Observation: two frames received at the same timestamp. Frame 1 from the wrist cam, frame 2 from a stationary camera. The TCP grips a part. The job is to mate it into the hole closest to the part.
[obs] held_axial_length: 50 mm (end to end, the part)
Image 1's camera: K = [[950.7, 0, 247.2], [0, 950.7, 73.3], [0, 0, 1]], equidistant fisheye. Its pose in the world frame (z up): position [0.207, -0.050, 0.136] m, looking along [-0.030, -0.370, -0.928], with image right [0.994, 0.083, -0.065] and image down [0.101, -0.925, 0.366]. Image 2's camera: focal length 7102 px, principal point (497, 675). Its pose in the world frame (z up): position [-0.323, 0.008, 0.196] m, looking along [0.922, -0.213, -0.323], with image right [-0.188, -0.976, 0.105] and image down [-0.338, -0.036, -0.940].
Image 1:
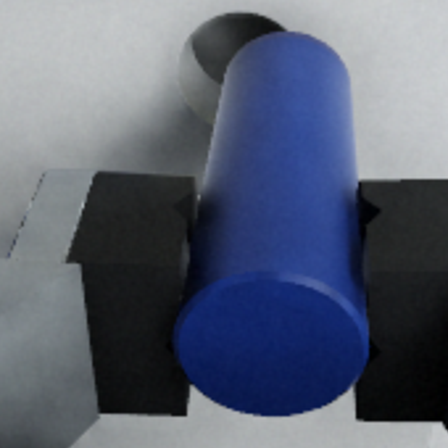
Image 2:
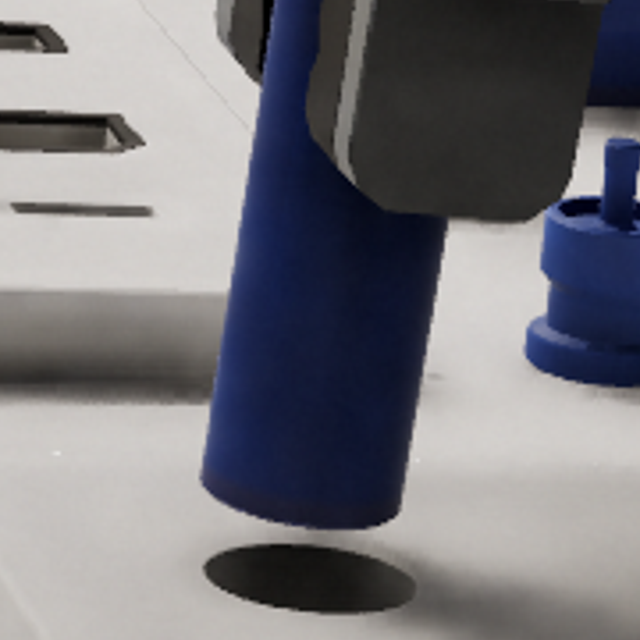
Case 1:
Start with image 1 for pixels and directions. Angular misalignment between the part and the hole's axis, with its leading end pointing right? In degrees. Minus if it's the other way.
0

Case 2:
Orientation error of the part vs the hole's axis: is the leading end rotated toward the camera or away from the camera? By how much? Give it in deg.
3 degrees toward

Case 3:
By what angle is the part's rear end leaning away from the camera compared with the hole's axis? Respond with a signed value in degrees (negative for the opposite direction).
+3
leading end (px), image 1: (287, 88)
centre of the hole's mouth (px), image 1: (241, 73)
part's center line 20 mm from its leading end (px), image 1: (282, 169)
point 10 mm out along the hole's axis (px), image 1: (235, 103)
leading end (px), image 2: (299, 499)
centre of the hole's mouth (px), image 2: (310, 577)
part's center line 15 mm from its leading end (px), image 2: (328, 320)
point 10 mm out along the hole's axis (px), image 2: (323, 457)
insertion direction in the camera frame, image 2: [-0.11, 0.94, 0.32]
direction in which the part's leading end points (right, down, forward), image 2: [-0.16, 0.94, 0.30]
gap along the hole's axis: 0.45 cm
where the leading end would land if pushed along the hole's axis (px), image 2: (293, 552)
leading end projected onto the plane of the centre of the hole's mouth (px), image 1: (288, 75)
